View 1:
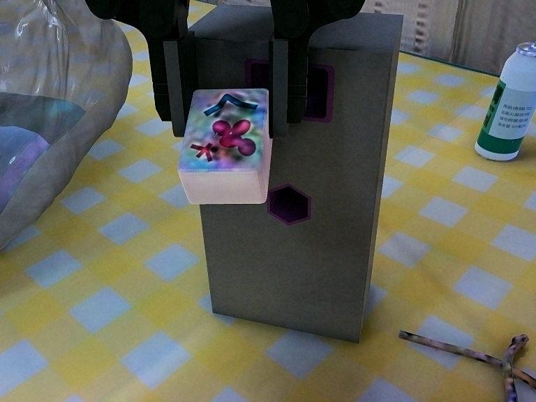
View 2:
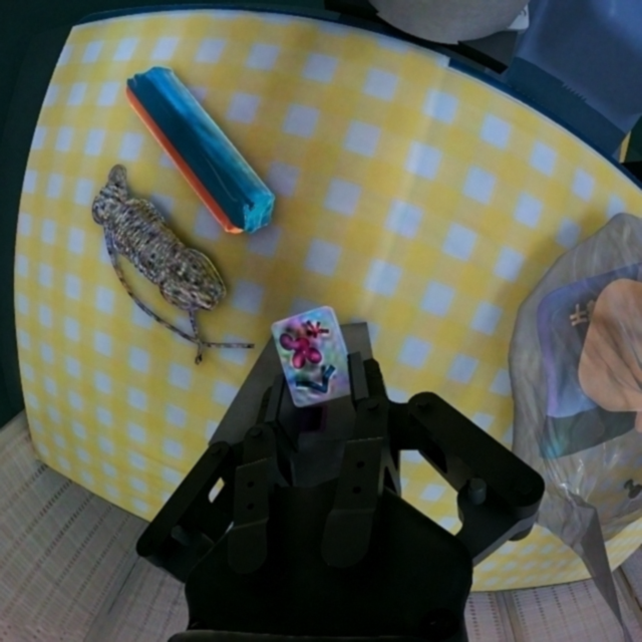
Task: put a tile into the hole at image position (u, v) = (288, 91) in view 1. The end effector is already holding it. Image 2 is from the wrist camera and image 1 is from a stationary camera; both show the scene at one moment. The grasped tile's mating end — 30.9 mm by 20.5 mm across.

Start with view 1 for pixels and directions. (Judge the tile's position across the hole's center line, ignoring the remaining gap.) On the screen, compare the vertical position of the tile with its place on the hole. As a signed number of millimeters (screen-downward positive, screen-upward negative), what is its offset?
+5.1 mm
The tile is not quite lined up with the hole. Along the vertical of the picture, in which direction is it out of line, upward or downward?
Downward
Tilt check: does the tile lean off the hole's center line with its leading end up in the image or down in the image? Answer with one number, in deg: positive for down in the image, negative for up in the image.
-17
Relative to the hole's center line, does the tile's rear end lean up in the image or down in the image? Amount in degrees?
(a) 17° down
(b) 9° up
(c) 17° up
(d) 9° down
a
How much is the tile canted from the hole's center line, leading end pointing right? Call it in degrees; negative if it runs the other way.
-11
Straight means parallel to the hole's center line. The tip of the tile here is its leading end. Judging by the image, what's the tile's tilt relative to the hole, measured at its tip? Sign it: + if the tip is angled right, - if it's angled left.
-11°
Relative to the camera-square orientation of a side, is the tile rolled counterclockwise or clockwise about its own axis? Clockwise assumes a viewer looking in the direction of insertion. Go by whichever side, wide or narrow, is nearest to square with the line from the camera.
counterclockwise
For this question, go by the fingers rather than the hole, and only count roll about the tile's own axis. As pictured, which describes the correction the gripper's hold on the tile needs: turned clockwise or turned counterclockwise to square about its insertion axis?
It needs to be turned clockwise.
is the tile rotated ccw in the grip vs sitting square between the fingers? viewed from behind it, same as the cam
yes
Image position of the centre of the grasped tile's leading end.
(234,106)
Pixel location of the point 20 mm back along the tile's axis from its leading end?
(228,142)
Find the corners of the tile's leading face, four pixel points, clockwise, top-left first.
(193,87), (269,86), (274,123), (203,124)
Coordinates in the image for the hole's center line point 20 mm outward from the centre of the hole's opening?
(275,112)
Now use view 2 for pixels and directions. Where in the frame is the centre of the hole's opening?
(290,419)
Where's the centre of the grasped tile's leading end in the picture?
(328,396)
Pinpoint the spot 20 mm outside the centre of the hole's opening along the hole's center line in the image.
(283,385)
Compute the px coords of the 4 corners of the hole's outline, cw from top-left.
(265,409), (323,406), (319,430), (255,433)
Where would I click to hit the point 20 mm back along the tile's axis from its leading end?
(316,358)
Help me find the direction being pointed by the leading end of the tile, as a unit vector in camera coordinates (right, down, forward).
[0.28, 0.96, -0.03]
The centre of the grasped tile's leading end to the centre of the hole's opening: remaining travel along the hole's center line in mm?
9.3 mm
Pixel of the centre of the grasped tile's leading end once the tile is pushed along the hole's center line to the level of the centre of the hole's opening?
(330,412)
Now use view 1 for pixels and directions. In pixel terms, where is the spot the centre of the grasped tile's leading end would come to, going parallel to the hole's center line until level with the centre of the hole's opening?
(242,96)
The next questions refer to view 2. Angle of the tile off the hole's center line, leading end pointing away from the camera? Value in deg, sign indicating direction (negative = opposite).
-20
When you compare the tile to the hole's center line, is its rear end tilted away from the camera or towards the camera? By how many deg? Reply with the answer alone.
20° away
